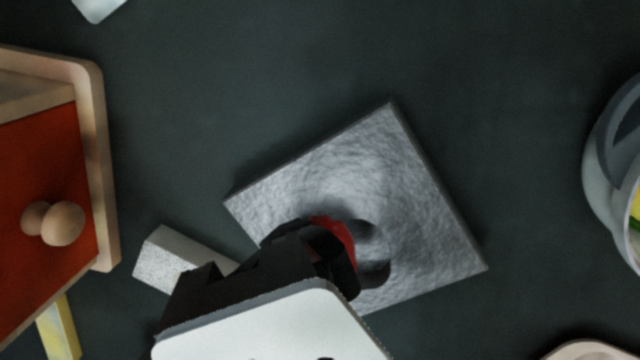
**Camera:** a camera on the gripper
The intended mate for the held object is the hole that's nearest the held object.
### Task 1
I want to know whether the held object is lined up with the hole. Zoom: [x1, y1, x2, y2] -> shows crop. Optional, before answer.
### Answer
[190, 110, 420, 340]
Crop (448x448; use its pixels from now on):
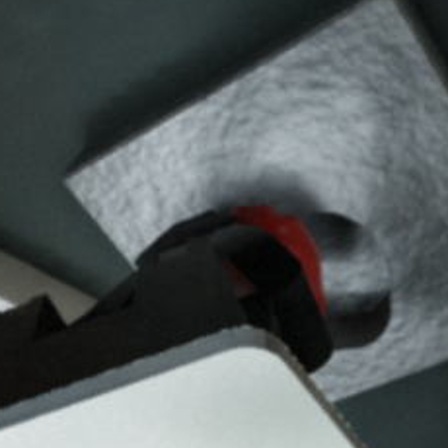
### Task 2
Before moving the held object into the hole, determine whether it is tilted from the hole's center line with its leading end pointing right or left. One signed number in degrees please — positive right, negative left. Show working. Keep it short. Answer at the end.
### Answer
Leading end at [239, 281]
10 mm back along its center line: [237, 303]
If it were straight, that would be at [233, 303]
The difference has a component of 4.5 px right
At about 3.53 px/mm, that's 4.5 / 3.53 = 1.3 mm
Its rear end leans asin(1.3 / 10) = 7° that way, so its leading end points left
=> -7
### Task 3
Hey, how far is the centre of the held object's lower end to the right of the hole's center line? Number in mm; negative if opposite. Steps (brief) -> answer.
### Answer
Leading end at [239, 281], hole at [307, 287]
Gap along the axis ≈ 9.8 mm
Pushed straight in, it lands at [244, 262]
Its miss has a component of 66.1 px left
Scale that way ≈ 3.26 px/mm
Offset = 66.1 / 3.26 = 20.3 mm
=> -20.3
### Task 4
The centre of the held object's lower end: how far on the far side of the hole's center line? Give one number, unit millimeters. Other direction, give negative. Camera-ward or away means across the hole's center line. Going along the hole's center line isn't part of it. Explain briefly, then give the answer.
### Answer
Leading end at [239, 281], hole at [307, 287]
Gap along the axis ≈ 9.8 mm
Pushed straight in, it lands at [244, 262]
Its miss has a component of 11.1 px to the near side
Scale that way ≈ 2.64 px/mm
Offset = 11.1 / 2.64 = 4.2 mm
=> -4.2
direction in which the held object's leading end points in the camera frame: [0.02, -0.44, 0.90]
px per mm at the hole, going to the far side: 2.6
